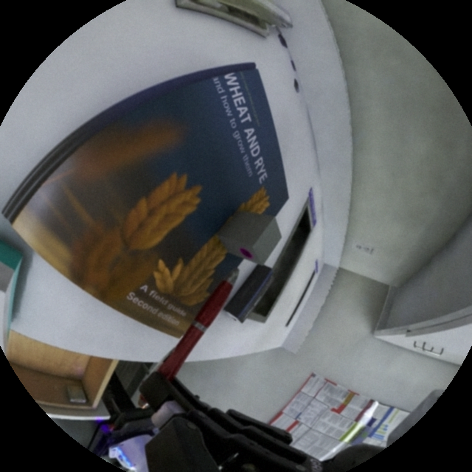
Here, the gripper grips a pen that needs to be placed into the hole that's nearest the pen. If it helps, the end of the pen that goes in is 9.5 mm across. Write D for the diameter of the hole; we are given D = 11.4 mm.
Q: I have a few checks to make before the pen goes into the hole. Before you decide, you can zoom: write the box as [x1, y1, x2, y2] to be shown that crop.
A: [180, 220, 280, 320]
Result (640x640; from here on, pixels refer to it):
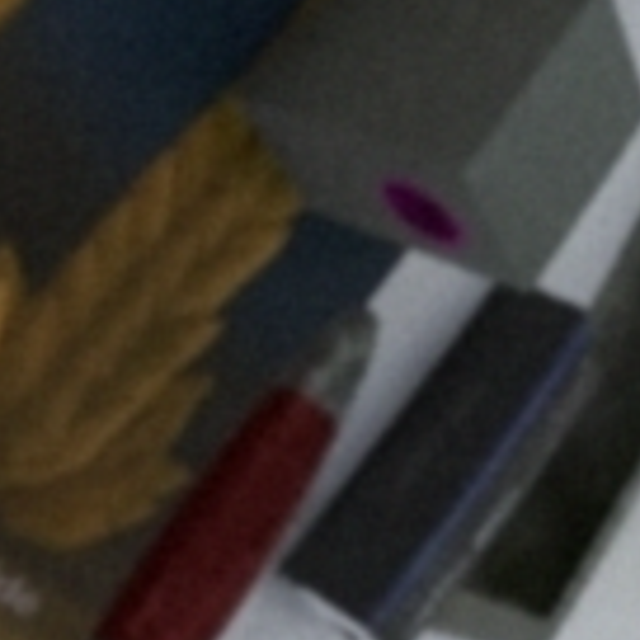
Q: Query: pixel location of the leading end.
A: (367, 314)
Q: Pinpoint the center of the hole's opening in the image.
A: (422, 214)
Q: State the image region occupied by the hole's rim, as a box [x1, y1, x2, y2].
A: [386, 185, 457, 242]
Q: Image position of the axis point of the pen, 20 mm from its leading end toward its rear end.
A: (285, 440)
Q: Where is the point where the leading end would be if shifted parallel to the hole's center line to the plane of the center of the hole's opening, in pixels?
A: (435, 224)
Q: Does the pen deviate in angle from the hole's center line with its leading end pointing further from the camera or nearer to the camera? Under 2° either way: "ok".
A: Further
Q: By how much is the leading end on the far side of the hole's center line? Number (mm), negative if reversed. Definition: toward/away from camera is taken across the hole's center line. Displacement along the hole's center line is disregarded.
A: 0
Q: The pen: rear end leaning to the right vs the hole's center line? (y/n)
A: Yes
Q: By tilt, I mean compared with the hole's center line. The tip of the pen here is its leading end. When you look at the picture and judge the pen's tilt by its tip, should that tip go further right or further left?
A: The tip should go further right.
